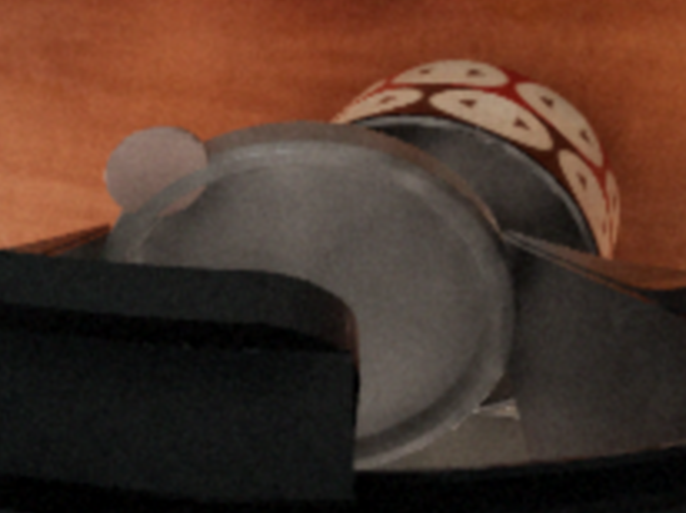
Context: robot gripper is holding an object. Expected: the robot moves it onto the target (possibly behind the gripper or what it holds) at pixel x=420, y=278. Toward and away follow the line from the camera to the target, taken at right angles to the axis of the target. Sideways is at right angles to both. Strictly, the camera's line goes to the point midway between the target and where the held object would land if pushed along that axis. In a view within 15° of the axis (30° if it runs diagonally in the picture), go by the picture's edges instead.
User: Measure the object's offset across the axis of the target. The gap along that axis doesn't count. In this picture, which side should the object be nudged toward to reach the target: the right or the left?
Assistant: It should be nudged toward the right.
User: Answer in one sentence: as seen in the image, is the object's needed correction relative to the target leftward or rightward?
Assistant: Its needed correction is rightward.
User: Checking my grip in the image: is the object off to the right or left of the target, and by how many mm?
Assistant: Left, 13.7 mm
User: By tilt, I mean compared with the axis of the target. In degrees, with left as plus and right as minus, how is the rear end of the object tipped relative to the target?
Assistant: -20°
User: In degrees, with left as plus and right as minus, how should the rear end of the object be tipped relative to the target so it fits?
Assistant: +20°
